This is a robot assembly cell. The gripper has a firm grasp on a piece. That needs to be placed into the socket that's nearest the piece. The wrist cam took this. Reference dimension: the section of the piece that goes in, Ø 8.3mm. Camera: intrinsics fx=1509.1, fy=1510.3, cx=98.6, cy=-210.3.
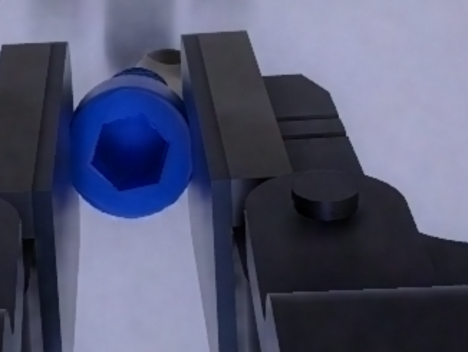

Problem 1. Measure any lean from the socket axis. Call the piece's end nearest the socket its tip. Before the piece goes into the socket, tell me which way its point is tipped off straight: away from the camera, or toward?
Away
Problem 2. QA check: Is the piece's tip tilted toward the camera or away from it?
The tip is tilted 18.1° away from the camera.
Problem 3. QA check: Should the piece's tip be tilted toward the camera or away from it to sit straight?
The tip should be tilted 18.1° toward the camera.
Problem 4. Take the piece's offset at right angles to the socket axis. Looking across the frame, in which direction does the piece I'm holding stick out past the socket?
To the left.
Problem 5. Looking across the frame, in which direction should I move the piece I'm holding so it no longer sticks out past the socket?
To the right.
